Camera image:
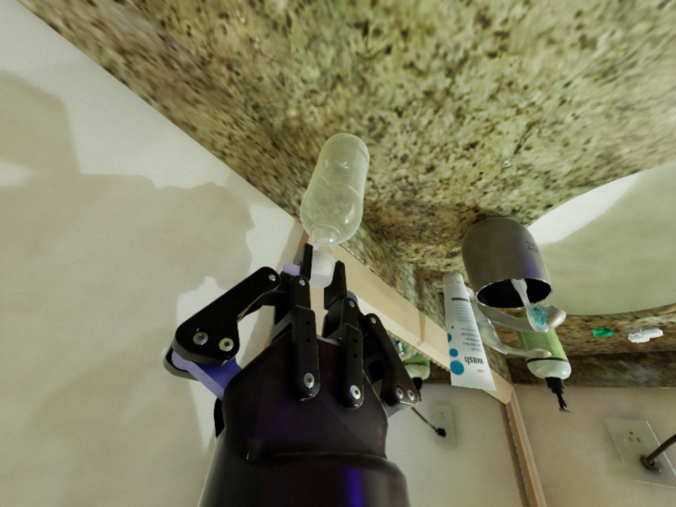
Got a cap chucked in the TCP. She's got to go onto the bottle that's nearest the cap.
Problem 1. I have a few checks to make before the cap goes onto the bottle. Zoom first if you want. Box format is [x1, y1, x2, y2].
[270, 210, 370, 310]
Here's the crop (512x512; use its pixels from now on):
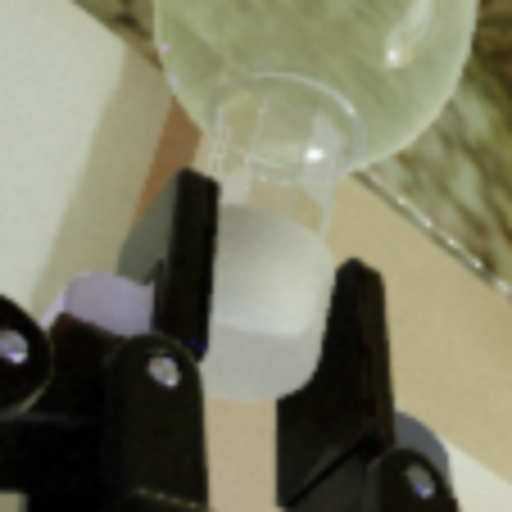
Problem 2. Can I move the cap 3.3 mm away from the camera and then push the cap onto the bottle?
Not yet. That move goes the wrong way. Shift the cap 3.3 mm toward the camera. Then slide it straight on.
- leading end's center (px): (249, 259)
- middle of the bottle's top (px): (265, 211)
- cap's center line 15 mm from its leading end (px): (232, 336)
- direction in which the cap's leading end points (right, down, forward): [0.13, -0.77, 0.62]
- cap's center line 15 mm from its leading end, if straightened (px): (230, 337)
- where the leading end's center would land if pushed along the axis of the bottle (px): (259, 222)
